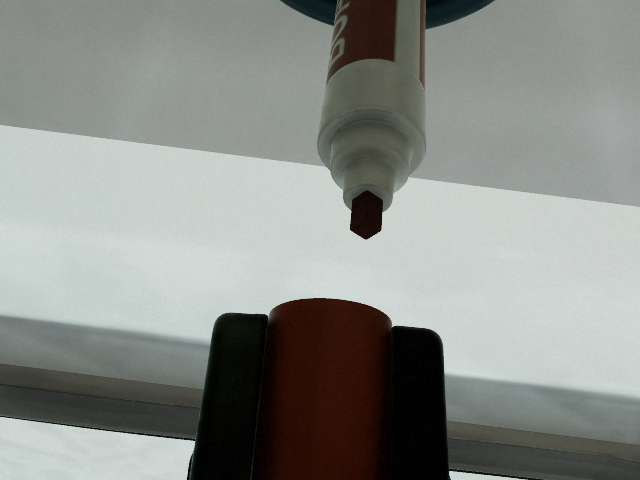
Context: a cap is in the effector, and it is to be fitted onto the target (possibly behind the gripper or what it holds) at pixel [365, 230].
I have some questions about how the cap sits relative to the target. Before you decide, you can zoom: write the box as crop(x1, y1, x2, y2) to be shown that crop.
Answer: crop(70, 100, 450, 480)
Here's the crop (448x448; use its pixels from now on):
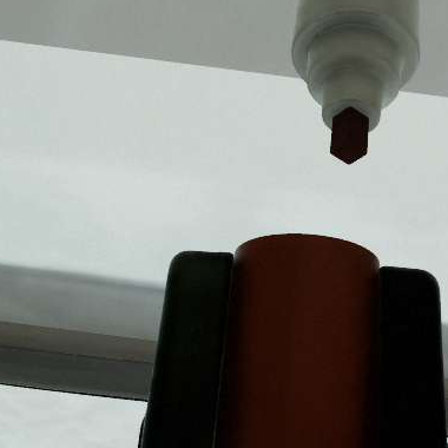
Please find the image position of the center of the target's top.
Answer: [348, 154]
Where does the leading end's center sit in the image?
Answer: [306, 259]
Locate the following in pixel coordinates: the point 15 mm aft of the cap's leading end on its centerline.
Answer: [298, 380]
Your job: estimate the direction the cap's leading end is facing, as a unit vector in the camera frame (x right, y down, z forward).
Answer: [0.07, -0.90, 0.43]
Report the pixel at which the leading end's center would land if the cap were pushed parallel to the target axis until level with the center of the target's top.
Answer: [314, 183]
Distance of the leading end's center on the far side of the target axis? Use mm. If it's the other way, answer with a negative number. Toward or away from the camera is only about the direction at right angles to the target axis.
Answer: 6.6
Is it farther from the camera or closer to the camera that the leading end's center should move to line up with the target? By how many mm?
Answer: 6.6 mm closer
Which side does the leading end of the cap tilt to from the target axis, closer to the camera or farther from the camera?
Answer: Closer
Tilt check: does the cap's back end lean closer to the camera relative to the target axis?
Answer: No
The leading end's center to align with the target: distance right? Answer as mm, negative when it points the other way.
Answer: 4.1
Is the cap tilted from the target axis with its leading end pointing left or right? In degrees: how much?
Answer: 1° left
